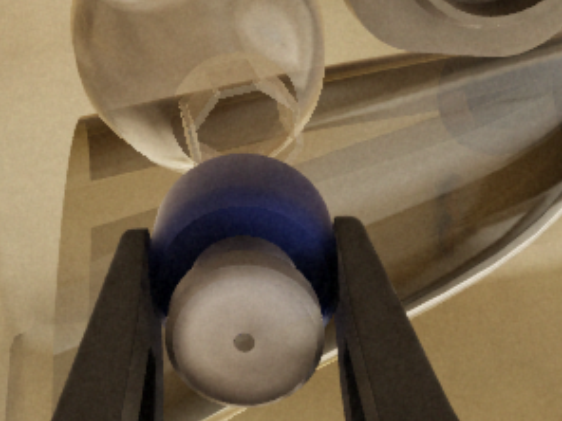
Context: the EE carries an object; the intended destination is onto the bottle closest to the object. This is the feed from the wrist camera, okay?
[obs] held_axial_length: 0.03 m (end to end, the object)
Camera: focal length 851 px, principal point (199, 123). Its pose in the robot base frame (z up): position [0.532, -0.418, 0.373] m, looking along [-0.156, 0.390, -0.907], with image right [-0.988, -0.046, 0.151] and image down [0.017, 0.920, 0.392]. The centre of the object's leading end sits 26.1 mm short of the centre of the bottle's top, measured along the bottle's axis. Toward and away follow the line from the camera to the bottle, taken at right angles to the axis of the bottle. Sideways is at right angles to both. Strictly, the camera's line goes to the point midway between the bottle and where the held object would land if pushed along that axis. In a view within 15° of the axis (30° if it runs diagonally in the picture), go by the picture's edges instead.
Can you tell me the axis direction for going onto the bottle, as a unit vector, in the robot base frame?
[0.00, 0.00, -1.00]
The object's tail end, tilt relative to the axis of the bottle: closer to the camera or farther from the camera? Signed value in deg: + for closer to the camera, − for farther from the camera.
12
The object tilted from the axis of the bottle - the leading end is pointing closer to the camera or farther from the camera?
farther
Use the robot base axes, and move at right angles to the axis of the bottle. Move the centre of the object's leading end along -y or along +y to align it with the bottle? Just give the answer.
-y
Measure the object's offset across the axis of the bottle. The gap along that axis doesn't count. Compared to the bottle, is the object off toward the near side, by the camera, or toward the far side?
Toward the far side, 2 mm.
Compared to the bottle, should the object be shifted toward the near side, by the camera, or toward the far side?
Toward the near side, 2 mm.
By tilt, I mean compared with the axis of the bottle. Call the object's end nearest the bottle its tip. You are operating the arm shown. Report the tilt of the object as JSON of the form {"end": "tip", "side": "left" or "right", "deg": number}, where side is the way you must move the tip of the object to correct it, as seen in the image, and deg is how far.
{"end": "tip", "side": "left", "deg": 7}
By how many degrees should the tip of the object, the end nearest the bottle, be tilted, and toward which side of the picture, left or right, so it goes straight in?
7° to the left
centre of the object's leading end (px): (242, 238)
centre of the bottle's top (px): (247, 138)
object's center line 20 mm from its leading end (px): (243, 301)
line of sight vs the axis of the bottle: 27 degrees
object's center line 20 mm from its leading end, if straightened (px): (274, 319)
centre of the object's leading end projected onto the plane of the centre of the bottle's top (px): (213, 161)
